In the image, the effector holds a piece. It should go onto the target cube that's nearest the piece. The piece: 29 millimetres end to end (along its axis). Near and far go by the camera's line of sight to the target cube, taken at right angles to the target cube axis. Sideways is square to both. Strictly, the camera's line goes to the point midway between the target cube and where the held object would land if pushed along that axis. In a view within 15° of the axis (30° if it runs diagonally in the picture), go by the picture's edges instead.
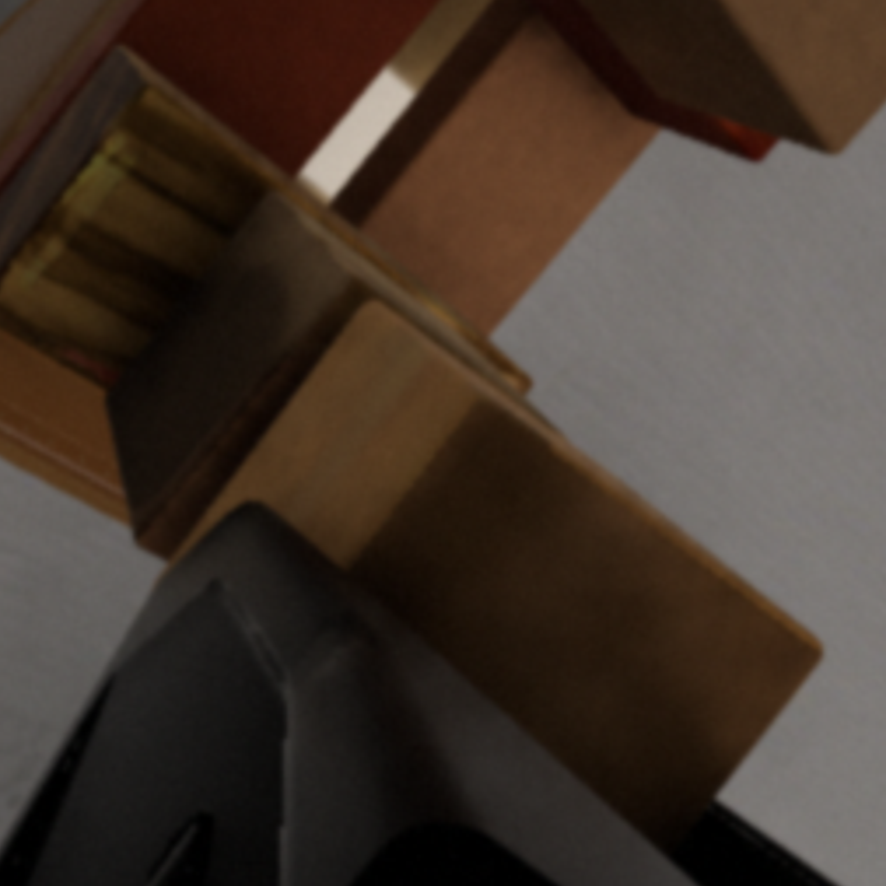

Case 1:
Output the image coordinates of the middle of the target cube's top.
[368, 494]
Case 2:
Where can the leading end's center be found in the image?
[398, 534]
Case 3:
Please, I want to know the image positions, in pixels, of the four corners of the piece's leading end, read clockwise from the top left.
[367, 292], [628, 485], [426, 749], [146, 587]
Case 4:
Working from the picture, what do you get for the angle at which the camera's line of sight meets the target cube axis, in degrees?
36.1°
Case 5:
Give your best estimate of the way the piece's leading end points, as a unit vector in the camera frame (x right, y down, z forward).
[-0.23, -0.21, 0.95]
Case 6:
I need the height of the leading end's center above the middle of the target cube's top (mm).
6 mm
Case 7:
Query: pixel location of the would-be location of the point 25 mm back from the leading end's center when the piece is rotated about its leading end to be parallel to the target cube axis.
[534, 750]
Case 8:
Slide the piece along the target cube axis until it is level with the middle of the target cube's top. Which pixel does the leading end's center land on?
[374, 495]
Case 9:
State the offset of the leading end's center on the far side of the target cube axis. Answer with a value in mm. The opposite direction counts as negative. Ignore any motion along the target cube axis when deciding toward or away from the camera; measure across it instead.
0
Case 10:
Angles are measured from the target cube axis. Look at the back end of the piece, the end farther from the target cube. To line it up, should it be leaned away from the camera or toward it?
Away
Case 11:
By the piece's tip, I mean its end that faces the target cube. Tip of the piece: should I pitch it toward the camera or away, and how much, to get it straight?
Toward, 12.1°
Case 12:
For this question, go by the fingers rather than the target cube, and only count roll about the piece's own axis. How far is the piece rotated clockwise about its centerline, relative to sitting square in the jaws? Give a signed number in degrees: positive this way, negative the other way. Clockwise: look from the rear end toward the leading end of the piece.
+0.9
